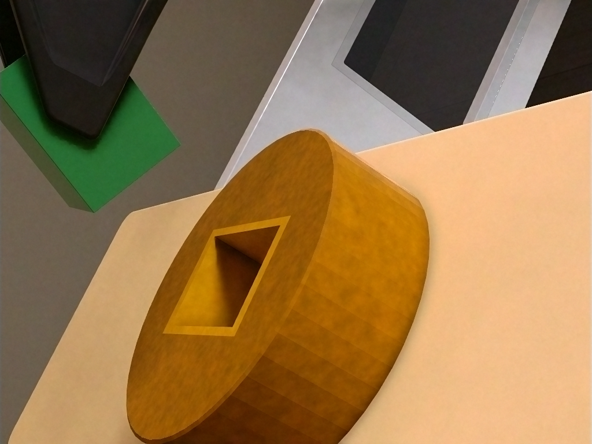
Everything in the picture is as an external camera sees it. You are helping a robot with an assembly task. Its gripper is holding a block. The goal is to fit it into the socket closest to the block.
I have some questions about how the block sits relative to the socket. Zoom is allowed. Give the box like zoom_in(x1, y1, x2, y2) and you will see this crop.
zoom_in(0, 60, 360, 420)
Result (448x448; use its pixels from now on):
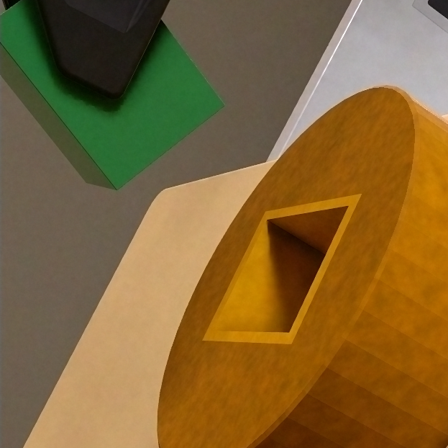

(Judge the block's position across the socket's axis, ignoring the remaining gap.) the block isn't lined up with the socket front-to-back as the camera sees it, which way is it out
back, away from the camera

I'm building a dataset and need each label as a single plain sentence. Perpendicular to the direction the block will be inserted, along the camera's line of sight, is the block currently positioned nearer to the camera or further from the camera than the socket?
It is positioned further from the camera.

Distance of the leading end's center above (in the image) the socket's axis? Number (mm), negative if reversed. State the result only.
+8.8

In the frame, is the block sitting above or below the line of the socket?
Above

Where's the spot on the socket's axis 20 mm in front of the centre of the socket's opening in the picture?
[195, 223]

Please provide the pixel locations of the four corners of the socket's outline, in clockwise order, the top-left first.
[267, 219], [348, 205], [289, 332], [212, 330]

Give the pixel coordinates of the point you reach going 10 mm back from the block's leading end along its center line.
[121, 106]

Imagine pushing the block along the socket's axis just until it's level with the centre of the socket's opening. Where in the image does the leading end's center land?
[287, 228]

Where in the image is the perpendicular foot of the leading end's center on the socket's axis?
[136, 189]

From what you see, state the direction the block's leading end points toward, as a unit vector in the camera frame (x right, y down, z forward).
[0.57, 0.78, 0.26]

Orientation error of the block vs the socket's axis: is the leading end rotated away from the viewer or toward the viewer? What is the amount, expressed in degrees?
4 degrees toward

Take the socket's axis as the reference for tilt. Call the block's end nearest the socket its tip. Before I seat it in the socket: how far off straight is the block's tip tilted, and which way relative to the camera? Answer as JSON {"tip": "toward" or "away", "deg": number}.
{"tip": "toward", "deg": 4}

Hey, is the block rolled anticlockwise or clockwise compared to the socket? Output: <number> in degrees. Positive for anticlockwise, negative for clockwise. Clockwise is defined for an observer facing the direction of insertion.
-11

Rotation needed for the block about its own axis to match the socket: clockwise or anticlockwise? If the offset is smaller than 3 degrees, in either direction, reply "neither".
Anticlockwise

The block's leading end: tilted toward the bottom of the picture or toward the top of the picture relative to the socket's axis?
Down

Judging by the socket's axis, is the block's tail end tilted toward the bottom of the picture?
No

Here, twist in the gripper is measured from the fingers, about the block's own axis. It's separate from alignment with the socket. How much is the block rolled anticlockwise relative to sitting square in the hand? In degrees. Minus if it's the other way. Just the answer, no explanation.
-1

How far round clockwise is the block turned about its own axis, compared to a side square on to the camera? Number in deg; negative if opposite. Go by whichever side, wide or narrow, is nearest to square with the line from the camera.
-9

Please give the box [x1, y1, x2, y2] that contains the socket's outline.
[212, 205, 348, 332]

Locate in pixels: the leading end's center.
[152, 146]

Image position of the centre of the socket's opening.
[277, 271]

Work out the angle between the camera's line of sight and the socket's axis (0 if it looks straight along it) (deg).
70

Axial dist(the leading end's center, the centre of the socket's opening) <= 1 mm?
No
